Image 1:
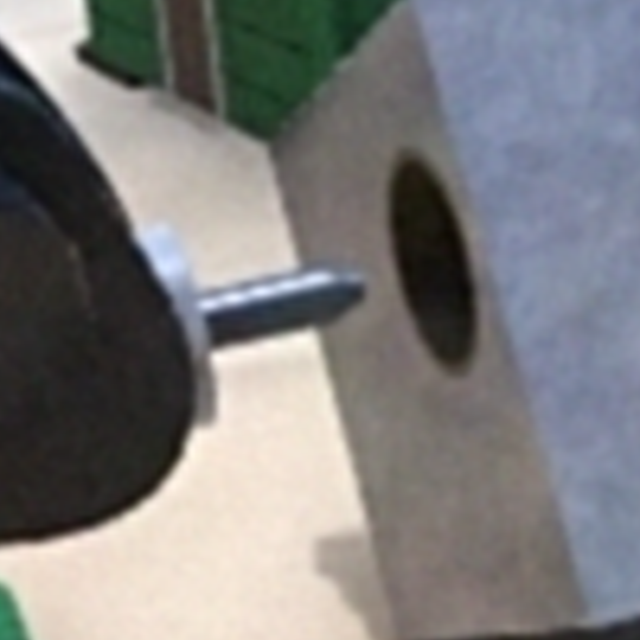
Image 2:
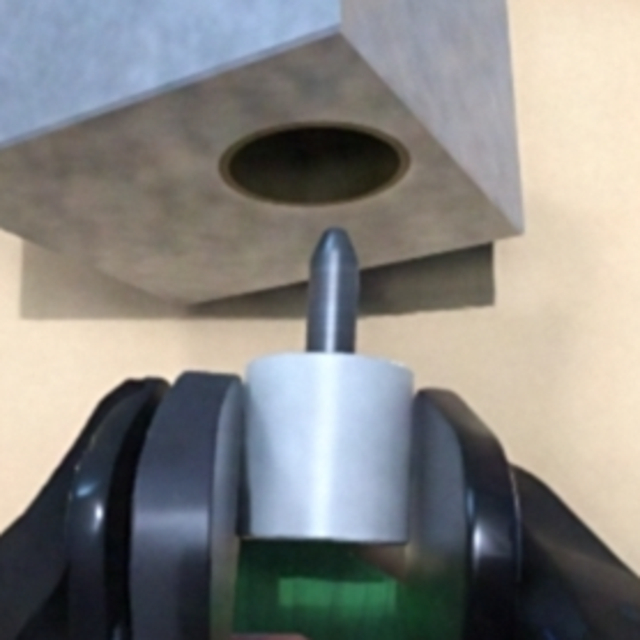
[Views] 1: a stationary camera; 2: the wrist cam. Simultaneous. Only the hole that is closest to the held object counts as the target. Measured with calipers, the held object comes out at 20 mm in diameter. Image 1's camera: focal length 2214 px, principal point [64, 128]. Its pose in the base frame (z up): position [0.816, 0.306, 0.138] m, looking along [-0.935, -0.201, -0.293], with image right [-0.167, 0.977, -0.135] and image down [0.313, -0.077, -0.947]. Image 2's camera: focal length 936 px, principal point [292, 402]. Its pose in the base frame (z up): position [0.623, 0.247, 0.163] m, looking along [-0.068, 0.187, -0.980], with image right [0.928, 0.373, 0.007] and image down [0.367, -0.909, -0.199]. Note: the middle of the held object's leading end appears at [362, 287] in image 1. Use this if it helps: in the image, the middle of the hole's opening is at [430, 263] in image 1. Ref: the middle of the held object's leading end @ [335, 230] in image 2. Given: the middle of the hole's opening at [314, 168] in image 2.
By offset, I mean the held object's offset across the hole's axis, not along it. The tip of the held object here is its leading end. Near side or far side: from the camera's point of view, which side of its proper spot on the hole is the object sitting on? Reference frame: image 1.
Near side
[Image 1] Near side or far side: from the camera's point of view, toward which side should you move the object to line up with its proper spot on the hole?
Far side
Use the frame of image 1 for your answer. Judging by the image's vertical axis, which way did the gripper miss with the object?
Down
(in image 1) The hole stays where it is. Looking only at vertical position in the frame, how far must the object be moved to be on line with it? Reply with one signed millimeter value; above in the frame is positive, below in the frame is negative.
+1 mm
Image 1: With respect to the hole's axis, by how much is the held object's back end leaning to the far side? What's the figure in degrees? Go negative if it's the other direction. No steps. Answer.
4.9
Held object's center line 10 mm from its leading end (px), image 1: [264, 309]
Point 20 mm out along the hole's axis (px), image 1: [240, 305]
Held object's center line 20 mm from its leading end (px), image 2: [328, 392]
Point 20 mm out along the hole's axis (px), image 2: [319, 324]
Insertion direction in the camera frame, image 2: [-0.03, -0.98, 0.20]
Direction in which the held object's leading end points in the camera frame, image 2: [0.05, -0.99, 0.16]
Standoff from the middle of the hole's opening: 8 mm
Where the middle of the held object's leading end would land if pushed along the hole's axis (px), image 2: [333, 167]
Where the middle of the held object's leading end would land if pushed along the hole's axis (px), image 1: [440, 270]
